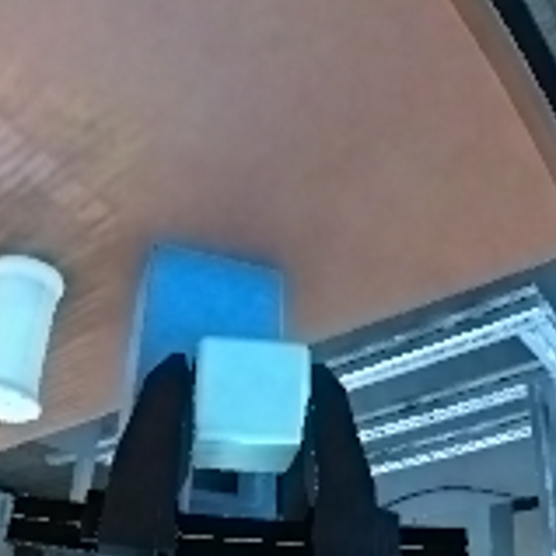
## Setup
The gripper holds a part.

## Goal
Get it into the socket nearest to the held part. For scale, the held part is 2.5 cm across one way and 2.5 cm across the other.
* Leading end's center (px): [243, 424]
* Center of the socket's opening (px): [207, 439]
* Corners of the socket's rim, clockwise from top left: [161, 382], [258, 400], [253, 497], [150, 482]
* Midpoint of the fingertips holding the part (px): [248, 382]
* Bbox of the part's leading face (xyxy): [190, 375, 292, 475]
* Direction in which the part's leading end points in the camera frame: [-0.02, 0.41, 0.91]
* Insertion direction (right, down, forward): [-0.26, 0.40, 0.88]
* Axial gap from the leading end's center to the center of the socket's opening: 16.5 mm
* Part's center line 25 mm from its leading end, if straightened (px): [280, 387]
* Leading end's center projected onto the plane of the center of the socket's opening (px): [224, 443]
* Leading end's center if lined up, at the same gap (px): [225, 420]
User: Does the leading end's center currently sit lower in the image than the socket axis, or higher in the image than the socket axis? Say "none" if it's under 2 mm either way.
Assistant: none
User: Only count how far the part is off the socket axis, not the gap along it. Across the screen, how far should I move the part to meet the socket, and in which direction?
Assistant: 4.8 mm to the left
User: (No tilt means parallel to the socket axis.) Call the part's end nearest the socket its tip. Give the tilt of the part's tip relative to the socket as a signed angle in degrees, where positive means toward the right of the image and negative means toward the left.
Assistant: +13.8°
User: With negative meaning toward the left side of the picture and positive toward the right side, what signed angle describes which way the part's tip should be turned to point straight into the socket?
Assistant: -13.8°
